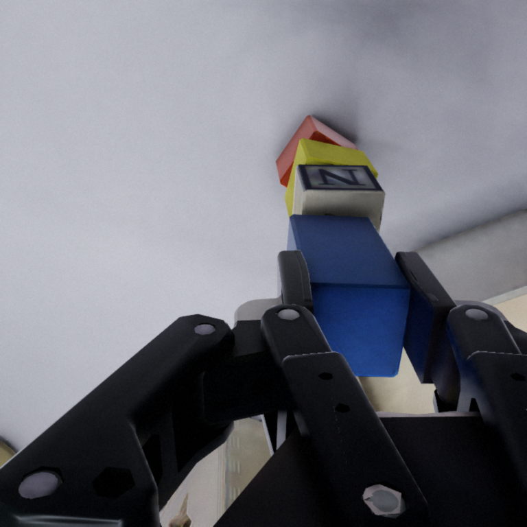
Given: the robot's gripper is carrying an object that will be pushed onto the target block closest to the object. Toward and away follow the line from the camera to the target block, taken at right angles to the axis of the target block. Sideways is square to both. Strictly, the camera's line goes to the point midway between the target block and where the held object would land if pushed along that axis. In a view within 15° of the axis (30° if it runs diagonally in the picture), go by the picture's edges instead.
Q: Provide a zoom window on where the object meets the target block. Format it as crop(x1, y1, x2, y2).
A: crop(200, 170, 460, 430)
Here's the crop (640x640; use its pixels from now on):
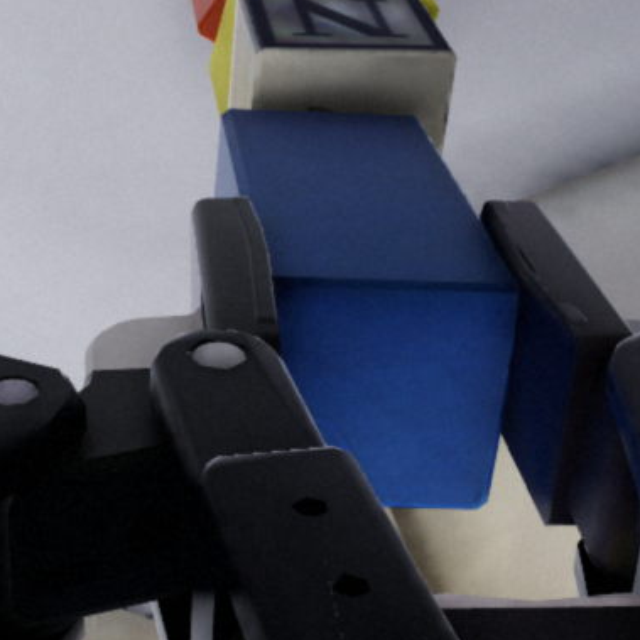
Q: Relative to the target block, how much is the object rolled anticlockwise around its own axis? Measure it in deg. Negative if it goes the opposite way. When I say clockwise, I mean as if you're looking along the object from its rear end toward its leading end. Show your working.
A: Across its leading end, its midline runs from [212, 199] to [408, 206]
Matched to the target block, that would run from [212, 200] to [408, 205]
So it's rolled about 1° clockwise
Answer: -1
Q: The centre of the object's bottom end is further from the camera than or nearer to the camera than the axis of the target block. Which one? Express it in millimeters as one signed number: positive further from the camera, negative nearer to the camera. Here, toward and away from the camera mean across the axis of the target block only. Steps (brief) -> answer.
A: Leading end at [310, 203], target block at [347, 143]
Gap along the axis ≈ 4.2 mm
Pushed straight on, it lands at [306, 190]
Its miss has a component of 30.3 px further from the camera
Scale that way ≈ 5.88 px/mm
Offset = 30.3 / 5.88 = 5.2 mm
Answer: 5.2
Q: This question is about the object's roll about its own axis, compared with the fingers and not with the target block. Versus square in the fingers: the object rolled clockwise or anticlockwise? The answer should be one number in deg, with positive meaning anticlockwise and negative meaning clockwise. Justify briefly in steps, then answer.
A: Across its leading end, its midline runs from [212, 199] to [408, 206]
Square in the fingers, that would run from [212, 202] to [408, 203]
So it's rolled about 2° clockwise
Answer: -2
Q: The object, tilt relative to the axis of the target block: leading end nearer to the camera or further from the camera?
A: further
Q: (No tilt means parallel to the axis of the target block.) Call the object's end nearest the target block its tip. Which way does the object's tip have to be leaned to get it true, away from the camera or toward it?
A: Toward
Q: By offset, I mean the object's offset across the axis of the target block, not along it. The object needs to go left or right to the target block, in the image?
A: Right
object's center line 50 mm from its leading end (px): [367, 365]
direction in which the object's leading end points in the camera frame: [-0.03, -0.40, 0.92]
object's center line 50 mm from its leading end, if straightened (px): [373, 398]
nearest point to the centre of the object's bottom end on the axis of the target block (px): [352, 155]
